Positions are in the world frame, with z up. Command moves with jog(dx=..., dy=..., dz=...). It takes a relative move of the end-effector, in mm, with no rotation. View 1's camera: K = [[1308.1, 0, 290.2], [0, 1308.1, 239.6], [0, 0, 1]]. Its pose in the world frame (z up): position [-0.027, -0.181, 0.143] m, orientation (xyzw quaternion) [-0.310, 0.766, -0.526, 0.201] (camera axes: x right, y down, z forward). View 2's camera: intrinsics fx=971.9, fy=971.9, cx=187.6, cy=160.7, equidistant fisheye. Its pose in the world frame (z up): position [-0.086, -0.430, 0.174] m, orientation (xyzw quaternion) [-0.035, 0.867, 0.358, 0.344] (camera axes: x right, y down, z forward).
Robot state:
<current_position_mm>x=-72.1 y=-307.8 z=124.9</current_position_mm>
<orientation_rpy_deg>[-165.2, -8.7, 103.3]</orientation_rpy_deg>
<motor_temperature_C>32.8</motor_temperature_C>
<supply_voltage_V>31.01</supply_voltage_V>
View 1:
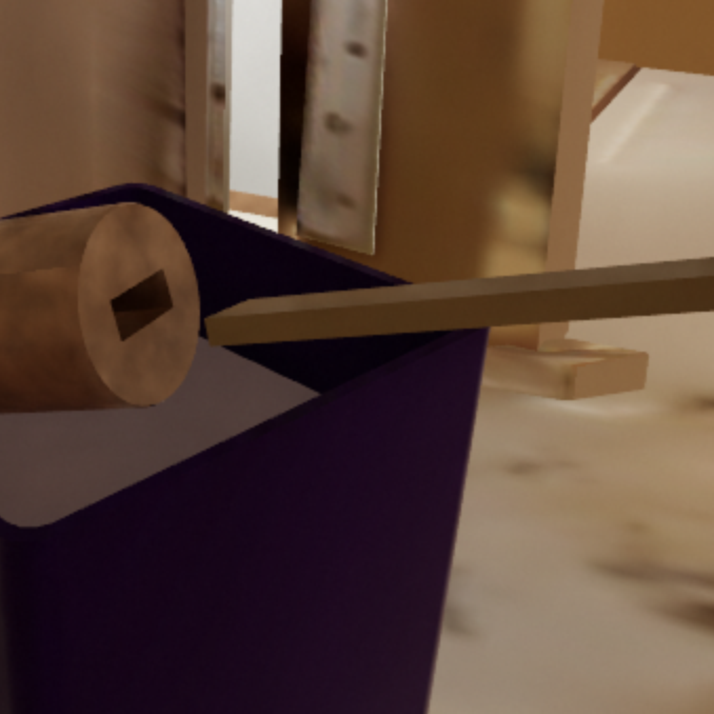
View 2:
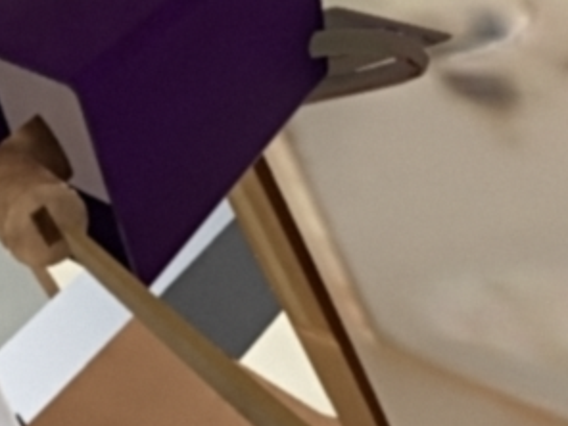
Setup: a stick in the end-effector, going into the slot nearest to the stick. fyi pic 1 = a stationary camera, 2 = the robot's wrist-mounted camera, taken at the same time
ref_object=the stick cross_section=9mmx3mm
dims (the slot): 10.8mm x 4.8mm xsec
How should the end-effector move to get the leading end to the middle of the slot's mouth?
jog(dx=12.1, dy=1.7, dz=-1.3)
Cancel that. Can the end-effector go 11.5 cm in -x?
jog(dx=-115.0, dy=0.0, dz=0.0)
